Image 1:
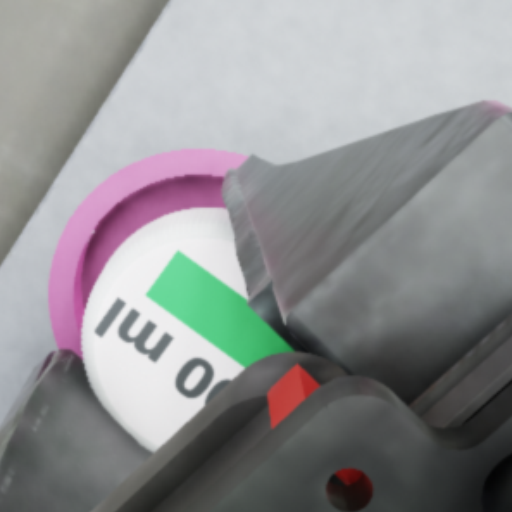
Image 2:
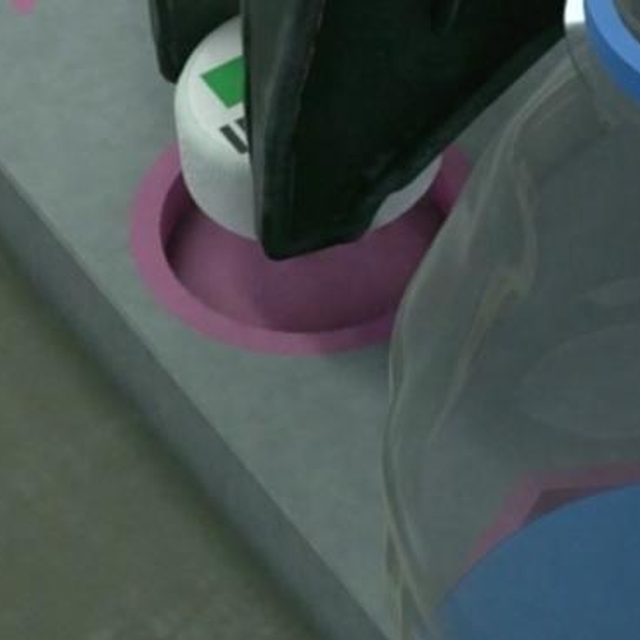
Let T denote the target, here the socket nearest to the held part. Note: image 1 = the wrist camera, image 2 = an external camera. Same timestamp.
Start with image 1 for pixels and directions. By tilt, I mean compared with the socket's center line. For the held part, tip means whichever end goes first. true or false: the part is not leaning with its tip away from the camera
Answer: false
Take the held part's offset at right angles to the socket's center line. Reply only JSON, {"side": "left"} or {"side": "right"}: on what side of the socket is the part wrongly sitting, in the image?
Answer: {"side": "right"}
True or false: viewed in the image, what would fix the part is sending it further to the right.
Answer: False
